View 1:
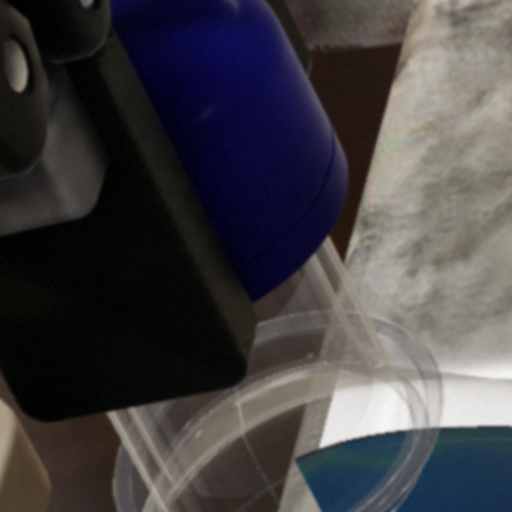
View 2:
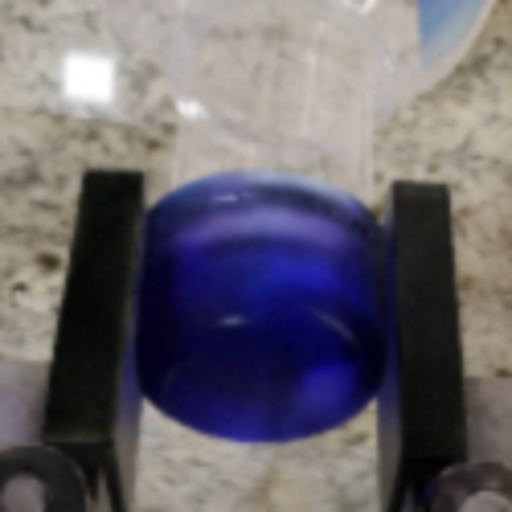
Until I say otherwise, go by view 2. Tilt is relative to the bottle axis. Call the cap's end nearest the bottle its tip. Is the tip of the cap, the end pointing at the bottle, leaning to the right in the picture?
No
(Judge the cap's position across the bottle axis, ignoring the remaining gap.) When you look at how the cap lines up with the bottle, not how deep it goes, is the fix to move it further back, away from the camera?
No
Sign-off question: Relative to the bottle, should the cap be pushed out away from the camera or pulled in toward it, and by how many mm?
In toward the camera, 2 mm
